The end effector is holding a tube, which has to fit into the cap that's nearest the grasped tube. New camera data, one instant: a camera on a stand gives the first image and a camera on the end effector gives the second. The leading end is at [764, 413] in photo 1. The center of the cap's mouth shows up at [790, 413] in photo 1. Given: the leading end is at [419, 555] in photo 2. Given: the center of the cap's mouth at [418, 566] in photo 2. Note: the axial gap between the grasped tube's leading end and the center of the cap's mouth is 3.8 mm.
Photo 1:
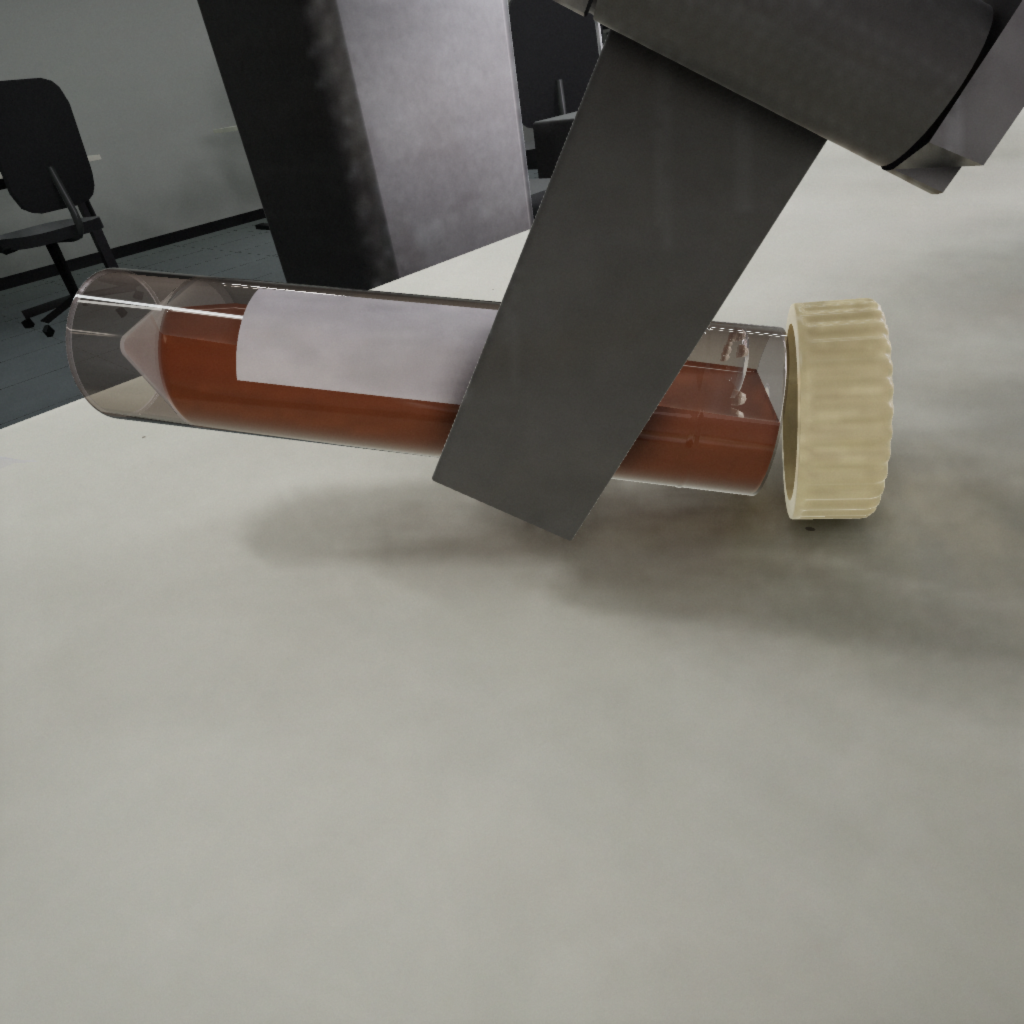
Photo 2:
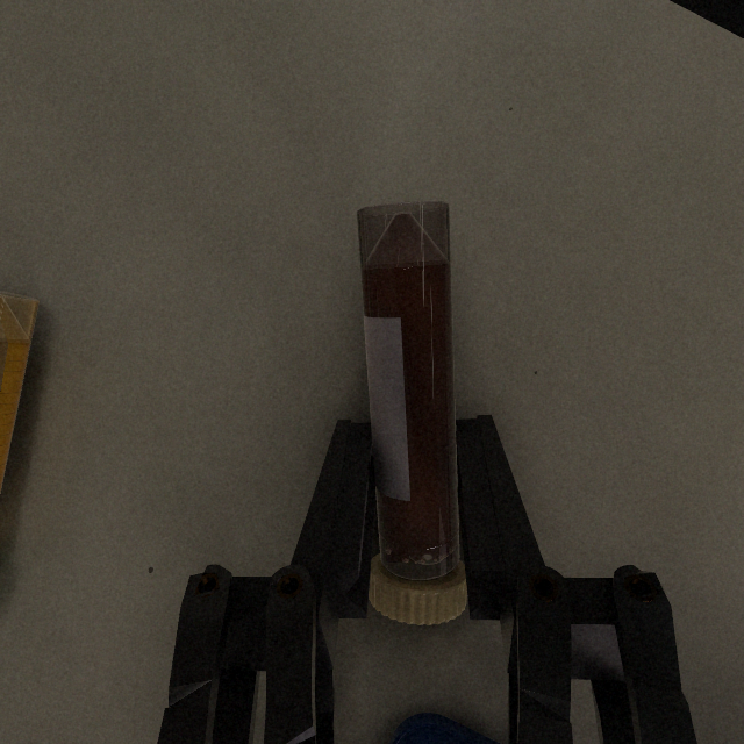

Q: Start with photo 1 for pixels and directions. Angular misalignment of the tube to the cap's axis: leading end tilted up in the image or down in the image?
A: down

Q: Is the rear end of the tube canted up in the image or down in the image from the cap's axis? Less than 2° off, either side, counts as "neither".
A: up

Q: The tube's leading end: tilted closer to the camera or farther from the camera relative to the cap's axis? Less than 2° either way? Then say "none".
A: farther

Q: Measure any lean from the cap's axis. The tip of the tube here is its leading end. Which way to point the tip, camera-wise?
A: Toward the camera.
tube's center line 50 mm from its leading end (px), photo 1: [467, 379]
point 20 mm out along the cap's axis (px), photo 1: [664, 418]
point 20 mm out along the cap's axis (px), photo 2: [419, 510]
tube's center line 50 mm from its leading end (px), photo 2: [413, 420]
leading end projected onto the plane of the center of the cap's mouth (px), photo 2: [419, 566]
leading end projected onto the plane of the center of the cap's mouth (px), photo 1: [789, 412]

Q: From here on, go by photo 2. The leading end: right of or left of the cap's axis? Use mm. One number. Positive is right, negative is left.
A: 0.5
